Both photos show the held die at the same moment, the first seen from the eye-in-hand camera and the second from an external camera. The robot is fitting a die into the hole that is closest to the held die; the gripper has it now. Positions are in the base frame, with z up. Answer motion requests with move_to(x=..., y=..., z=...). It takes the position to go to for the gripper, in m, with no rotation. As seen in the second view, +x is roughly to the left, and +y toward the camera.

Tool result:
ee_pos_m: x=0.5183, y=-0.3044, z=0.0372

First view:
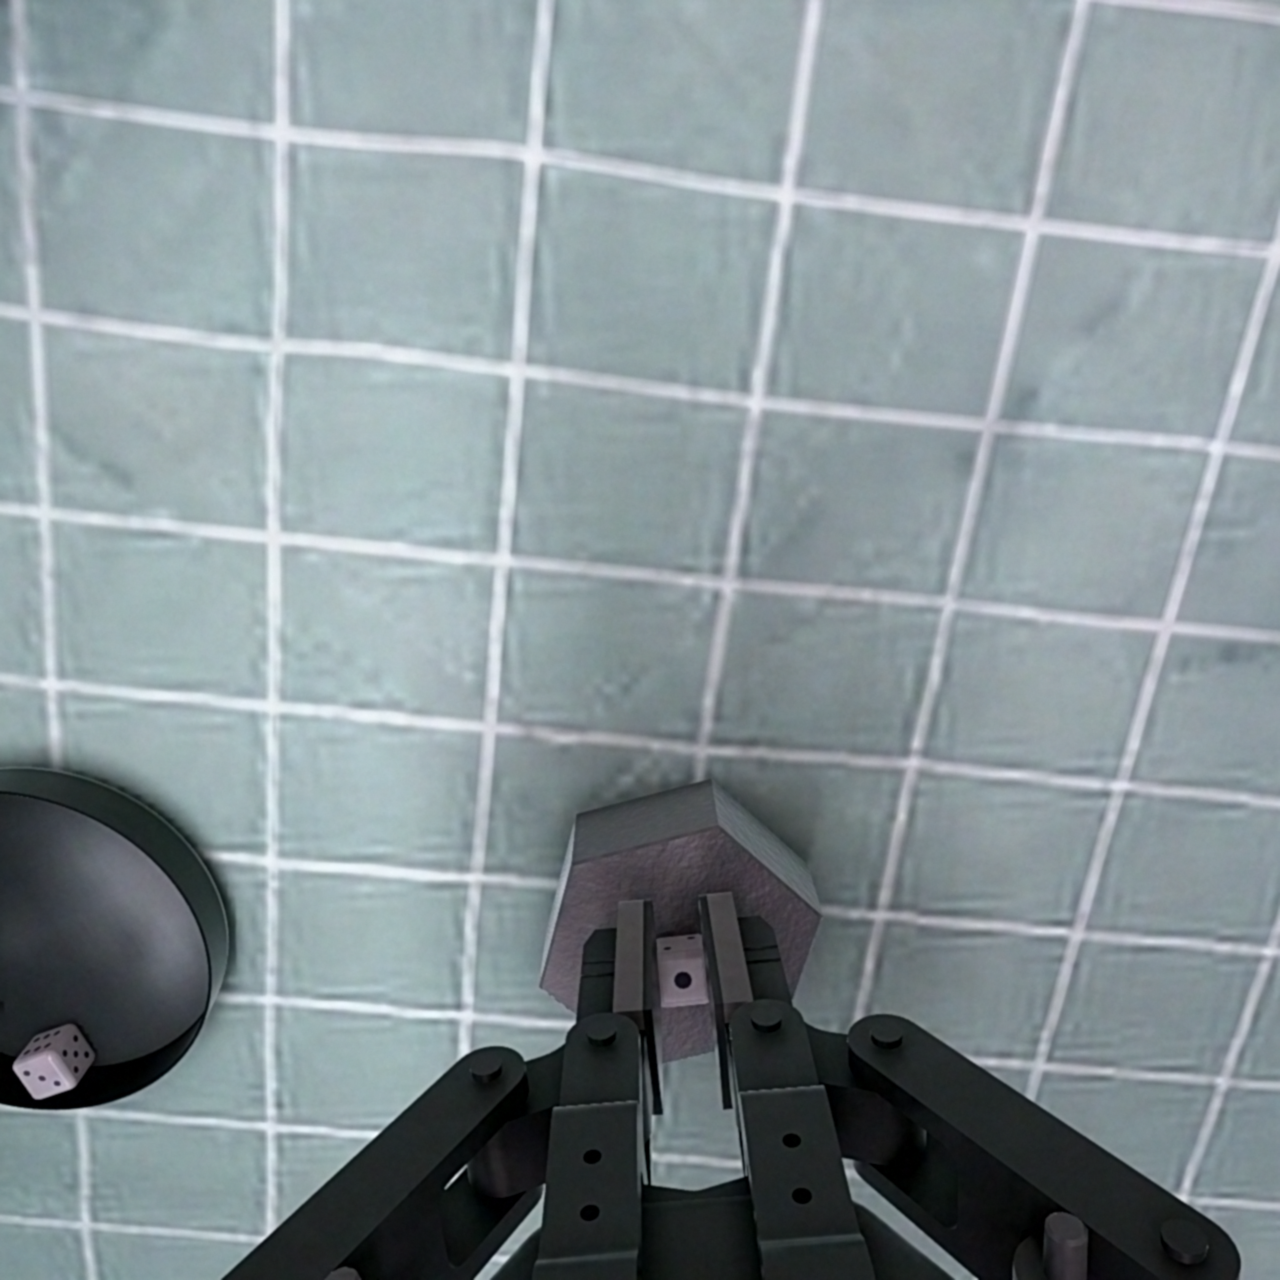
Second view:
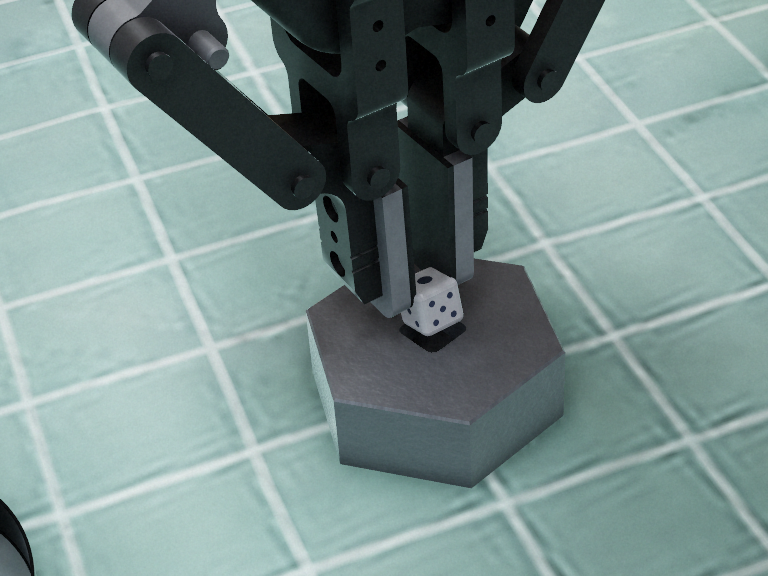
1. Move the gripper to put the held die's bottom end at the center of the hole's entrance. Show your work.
Now at x=0.5183, y=-0.3044, z=0.0372
Move by x=0.0004, y=0.0000, z=-0.0021
x: 0.5183 + 0.0004 = 0.5187
y: -0.3044 + 0.0000 = -0.3044
z: 0.0372 - 0.0021 = 0.0351
Answer: move_to(x=0.5187, y=-0.3044, z=0.0351)
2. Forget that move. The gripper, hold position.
move_to(x=0.5183, y=-0.3044, z=0.0372)
